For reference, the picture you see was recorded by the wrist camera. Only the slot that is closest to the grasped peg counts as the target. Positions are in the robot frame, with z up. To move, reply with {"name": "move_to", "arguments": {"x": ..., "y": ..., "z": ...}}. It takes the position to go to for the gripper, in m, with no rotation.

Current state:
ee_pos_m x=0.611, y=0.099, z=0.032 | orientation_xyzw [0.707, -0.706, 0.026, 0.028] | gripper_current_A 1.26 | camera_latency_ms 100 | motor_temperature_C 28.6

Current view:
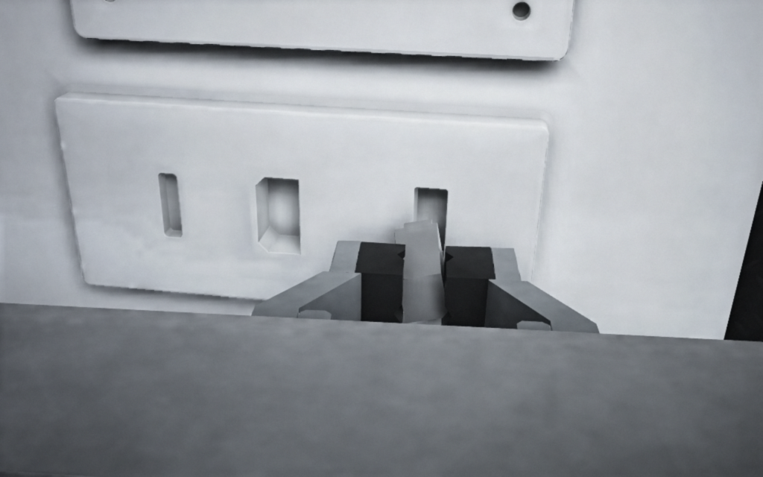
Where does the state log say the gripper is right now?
x=0.611, y=0.099, z=0.032
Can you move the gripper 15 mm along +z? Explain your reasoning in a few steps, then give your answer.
Now at x=0.611, y=0.099, z=0.032
Move by x=0.000, y=0.000, z=0.015
x: 0.611 + 0.000 = 0.611
y: 0.099 + 0.000 = 0.099
z: 0.032 + 0.015 = 0.047
Answer: {"name": "move_to", "arguments": {"x": 0.611, "y": 0.099, "z": 0.047}}
